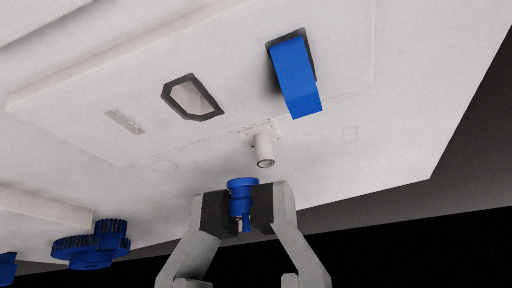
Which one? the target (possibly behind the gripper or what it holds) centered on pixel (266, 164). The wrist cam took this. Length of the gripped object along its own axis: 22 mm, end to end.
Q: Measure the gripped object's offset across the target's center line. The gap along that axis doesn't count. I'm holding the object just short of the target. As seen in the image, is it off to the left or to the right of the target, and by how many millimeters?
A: To the left, 12 mm
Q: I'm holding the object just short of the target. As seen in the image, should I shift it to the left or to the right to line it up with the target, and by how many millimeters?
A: To the right, 12 mm
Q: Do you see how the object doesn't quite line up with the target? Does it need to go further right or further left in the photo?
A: It needs to go further right.
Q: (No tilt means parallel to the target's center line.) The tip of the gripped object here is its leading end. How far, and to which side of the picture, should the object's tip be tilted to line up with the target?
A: 3° to the left
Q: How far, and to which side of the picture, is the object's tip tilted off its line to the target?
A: 3° to the right
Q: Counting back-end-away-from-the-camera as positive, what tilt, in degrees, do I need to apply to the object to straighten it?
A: -14 degrees
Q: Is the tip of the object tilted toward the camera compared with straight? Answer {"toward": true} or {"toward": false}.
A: {"toward": true}
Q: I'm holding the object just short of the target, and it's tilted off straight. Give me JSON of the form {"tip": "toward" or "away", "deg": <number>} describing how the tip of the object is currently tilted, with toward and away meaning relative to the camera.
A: {"tip": "toward", "deg": 14}
